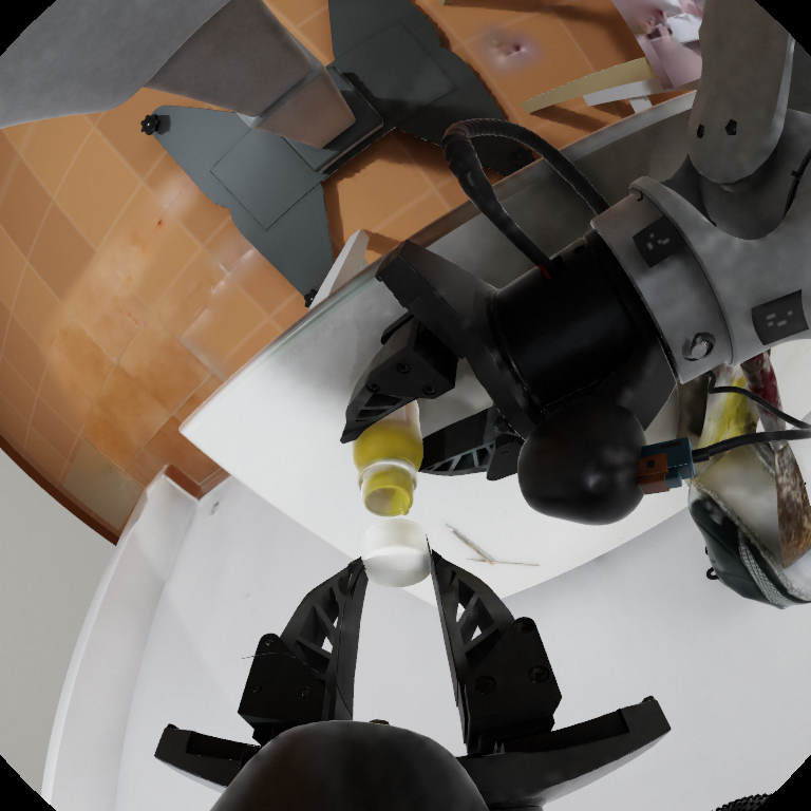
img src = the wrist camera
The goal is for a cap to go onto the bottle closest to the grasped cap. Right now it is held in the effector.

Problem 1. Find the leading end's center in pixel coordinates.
(396, 541)

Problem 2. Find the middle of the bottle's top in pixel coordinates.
(389, 503)

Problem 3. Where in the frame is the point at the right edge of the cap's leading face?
(430, 540)

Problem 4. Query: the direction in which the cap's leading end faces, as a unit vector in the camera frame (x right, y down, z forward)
[-0.04, -0.48, 0.88]

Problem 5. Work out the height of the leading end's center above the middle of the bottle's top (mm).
22.9

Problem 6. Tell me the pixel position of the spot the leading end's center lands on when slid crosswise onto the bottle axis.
(389, 541)

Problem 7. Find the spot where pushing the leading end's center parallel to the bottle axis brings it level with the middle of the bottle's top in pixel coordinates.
(395, 503)

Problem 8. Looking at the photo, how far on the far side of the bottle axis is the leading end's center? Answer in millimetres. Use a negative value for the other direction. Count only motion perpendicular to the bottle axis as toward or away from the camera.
0.1

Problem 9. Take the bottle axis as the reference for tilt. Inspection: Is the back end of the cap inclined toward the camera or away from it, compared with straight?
The back end is inclined 7° toward the camera.

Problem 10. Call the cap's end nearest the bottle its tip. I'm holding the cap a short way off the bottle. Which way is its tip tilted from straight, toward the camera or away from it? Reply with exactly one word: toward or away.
away
